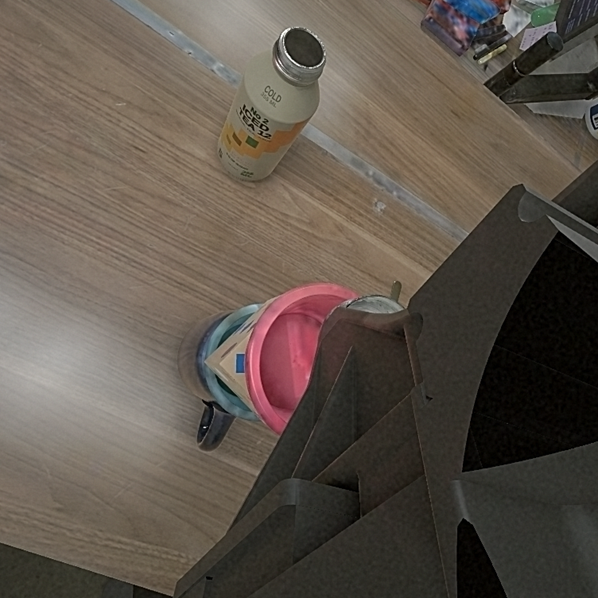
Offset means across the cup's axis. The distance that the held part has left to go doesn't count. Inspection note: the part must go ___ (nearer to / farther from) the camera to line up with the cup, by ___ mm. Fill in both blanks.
Nearer to, 3.1 mm
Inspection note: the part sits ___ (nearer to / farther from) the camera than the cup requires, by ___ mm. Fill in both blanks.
Farther from, 3.1 mm
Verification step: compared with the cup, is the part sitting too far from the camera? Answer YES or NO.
YES
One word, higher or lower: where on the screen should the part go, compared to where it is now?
lower
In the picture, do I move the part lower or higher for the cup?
Move it lower in the picture.
